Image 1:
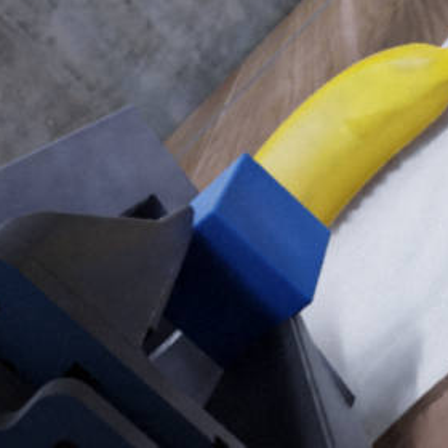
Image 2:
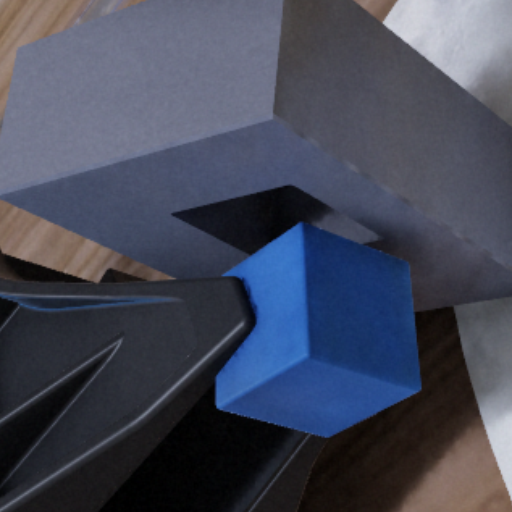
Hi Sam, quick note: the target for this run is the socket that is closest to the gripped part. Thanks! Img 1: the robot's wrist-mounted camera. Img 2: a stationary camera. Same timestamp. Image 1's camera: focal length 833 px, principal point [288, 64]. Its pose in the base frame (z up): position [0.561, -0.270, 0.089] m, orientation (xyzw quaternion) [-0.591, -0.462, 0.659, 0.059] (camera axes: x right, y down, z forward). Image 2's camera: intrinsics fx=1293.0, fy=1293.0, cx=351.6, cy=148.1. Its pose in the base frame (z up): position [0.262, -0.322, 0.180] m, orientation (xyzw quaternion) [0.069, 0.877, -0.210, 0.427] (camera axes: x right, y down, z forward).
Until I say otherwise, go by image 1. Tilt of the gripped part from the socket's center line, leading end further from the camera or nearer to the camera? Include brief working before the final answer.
Leading end at [196, 292]
20 mm back along its center line: [258, 237]
If it were straight, that would be at [253, 249]
The difference has a component of 12.7 px further from the camera
At about 3.43 px/mm, that's 12.7 / 3.43 = 3.7 mm
Its back end leans asin(3.7 / 20) = 11° that way, so its leading end points nearer to the camera
So: nearer
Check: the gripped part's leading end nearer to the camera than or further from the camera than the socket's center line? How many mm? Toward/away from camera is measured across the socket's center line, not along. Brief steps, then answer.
Image 1: leading end at [196, 292], socket at [152, 271]
Image 2: leading end at [312, 269], socket at [278, 226]
Let g be the gap along the axis, d the offset away from image 1's camera, and s the offset downward in image 1
s ≈ 9.1 mm
In image 1 it looks 4.5 mm out along the axis: 0.66 g + 0.75 d - 0.03 s = 4.5
In image 2 it looks 7.4 mm out along the axis: 0.93 g - 0.23 d + 0.29 s = 7.4
Solving: g = 5.5 mm, d = 1.5 mm
So: 1.5 mm further
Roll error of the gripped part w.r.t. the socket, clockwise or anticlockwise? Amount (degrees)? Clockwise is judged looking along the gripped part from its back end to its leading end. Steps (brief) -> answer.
Across its leading end, its midline runs from [151, 251] to [240, 332]
Matched to the socket, that would run from [157, 244] to [235, 340]
So it's rolled about 14° anticlockwise
So: 14° anticlockwise
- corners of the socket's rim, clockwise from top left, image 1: [67, 248], [153, 193], [227, 292], [150, 362]
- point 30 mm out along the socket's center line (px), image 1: [235, 204]
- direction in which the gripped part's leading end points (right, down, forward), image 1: [-0.67, 0.65, 0.37]
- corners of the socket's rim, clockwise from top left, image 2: [168, 213], [291, 184], [385, 239], [266, 263]
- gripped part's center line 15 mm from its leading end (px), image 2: [315, 344]
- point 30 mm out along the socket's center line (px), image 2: [263, 389]
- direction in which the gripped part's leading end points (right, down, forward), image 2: [-0.06, -0.83, 0.56]
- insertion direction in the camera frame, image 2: [0.06, -0.90, 0.43]
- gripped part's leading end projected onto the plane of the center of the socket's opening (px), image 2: [314, 241]
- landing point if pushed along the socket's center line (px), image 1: [181, 303]
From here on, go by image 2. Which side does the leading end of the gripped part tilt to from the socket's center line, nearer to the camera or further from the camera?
further
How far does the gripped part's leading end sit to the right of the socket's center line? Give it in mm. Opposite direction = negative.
6.8
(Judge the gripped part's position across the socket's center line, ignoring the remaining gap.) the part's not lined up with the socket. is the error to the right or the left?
to the right
